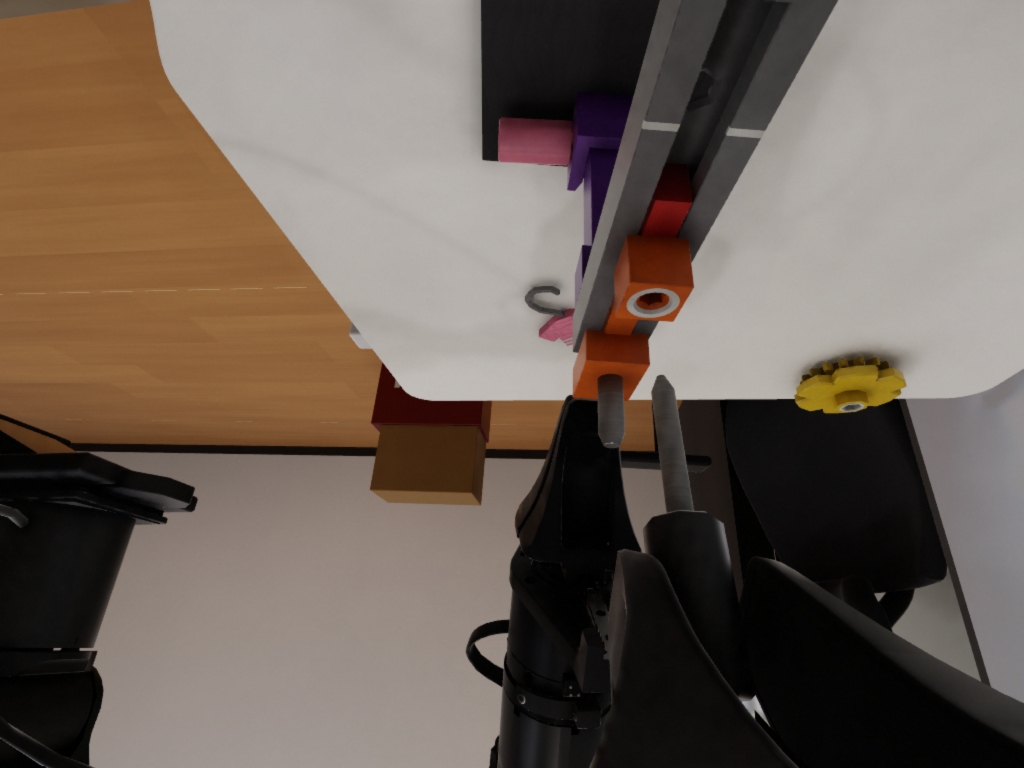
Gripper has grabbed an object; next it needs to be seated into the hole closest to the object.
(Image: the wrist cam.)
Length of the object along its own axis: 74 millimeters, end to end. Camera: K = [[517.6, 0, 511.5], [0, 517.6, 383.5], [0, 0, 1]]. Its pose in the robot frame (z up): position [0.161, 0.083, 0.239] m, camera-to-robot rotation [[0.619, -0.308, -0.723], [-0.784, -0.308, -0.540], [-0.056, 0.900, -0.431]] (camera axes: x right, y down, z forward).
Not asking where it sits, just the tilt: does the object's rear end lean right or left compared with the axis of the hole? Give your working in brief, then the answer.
Leading end at [660, 376]
50 mm back along its center line: [688, 567]
If it were straight, that would be at [675, 574]
The difference has a component of 12.7 px right
At about 4.78 px/mm, that's 12.7 / 4.78 = 2.7 mm
Its rear end leans asin(2.7 / 50) = 3° that way, so its leading end points left
Answer: right
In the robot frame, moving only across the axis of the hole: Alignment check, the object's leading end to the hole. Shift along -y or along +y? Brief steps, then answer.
Move right ≈ -0.7 mm, along [0.81, -0.58, 0.00]
Move farther from the camera ≈ 1.8 mm, along [-0.58, -0.81, 0.00]
y: -0.7 × -0.58 + 1.8 × -0.81 = -1.1 mm
Answer: -y
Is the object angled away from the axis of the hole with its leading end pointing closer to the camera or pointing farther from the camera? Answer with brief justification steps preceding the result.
If it were straight, the object would be seen about 64° from end-on
It's seen about 56° from end-on
Its rear end leans 64 - 56 = 8° closer to the camera, so its leading end points farther from the camera
Answer: farther
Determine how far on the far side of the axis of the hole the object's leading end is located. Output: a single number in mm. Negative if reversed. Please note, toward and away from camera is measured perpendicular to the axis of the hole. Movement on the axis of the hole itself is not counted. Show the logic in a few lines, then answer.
Leading end at [660, 376], hole at [652, 303]
Gap along the axis ≈ 24.6 mm
Pushed straight in, it lands at [654, 299]
Its miss has a component of 3.5 px closer to the camera
Scale that way ≈ 1.96 px/mm
Offset = 3.5 / 1.96 = 1.8 mm
Answer: -1.8
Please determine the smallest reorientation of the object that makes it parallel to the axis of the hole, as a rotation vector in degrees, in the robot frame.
[5, -7, 0]
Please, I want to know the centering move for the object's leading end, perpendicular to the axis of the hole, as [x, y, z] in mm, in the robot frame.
[-1.6, -1.1, 0.0]
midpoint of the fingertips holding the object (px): [686, 591]
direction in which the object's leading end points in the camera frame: [0.04, -0.82, 0.56]
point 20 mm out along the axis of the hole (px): [657, 364]
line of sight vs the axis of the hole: 56 degrees
